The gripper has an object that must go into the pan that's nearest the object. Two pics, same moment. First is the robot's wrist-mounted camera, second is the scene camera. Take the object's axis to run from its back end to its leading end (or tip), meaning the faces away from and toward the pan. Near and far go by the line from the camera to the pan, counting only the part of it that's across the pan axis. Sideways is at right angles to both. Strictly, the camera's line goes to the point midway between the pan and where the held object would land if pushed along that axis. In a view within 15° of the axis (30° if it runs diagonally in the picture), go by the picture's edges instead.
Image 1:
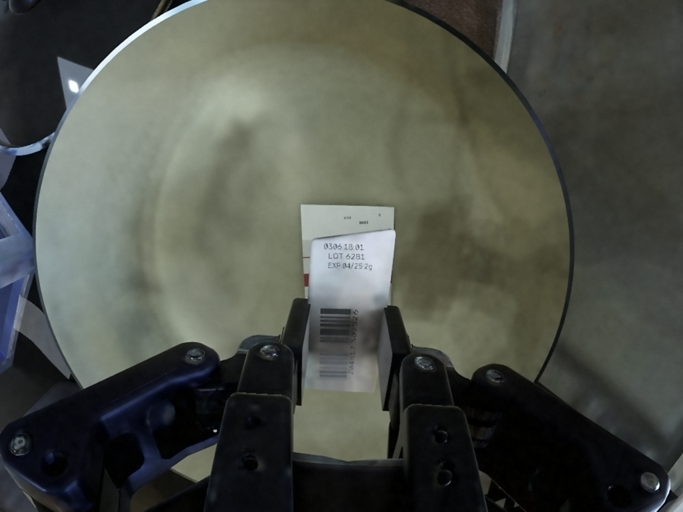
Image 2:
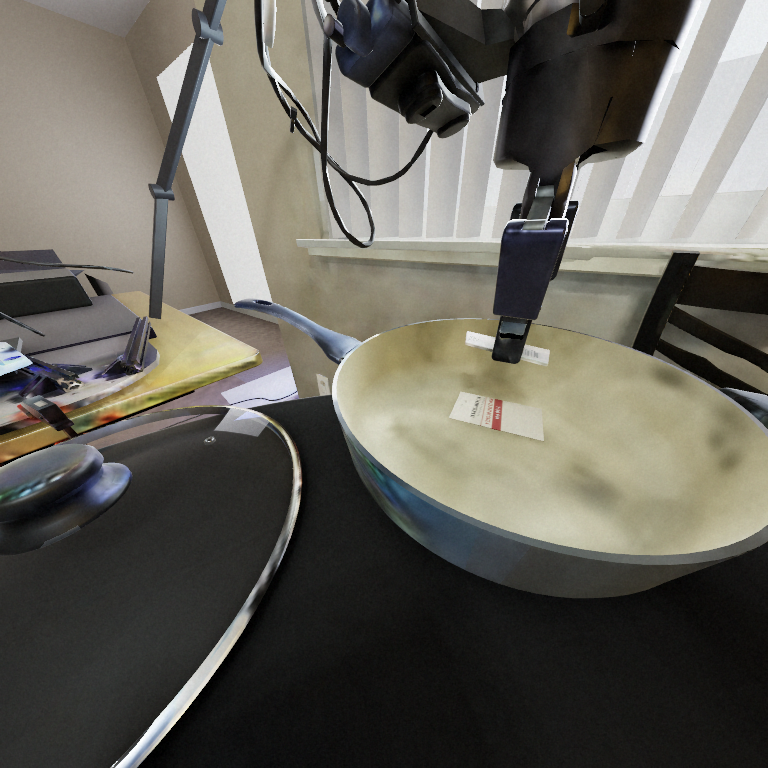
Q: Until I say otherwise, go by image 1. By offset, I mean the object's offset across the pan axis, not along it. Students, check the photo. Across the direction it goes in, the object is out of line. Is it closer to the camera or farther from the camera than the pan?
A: Closer

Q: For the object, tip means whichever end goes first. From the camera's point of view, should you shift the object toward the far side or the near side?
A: The far side

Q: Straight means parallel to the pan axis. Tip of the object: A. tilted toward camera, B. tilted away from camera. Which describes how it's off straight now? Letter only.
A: A

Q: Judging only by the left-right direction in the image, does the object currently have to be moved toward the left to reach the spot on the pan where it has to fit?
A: Yes

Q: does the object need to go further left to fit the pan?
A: yes

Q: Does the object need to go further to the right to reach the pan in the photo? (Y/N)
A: N
